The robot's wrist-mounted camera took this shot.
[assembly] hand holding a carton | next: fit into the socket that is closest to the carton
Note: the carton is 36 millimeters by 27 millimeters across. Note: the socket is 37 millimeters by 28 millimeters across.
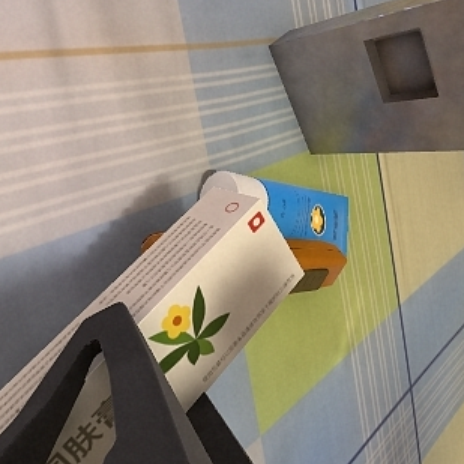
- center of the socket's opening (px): (400, 68)
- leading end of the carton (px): (257, 228)
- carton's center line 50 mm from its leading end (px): (159, 333)
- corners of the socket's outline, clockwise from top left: (363, 40), (420, 27), (439, 97), (383, 103)
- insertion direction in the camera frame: [0.66, -0.53, 0.54]
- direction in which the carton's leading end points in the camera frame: [0.70, -0.61, 0.36]
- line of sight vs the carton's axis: 68°
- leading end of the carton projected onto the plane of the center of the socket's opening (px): (393, 76)
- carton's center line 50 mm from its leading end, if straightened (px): (165, 331)
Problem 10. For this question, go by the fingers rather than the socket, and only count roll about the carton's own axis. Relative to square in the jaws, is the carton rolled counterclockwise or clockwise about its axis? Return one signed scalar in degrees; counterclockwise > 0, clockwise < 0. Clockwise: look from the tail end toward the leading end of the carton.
1
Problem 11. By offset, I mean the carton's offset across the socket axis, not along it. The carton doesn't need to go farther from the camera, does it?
No, it doesn't.
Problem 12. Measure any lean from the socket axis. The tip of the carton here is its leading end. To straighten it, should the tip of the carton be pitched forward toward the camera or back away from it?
The tip should be pitched back away from the camera.
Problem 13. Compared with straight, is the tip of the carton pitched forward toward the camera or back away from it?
The tip is pitched forward toward the camera.
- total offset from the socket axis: 6 mm
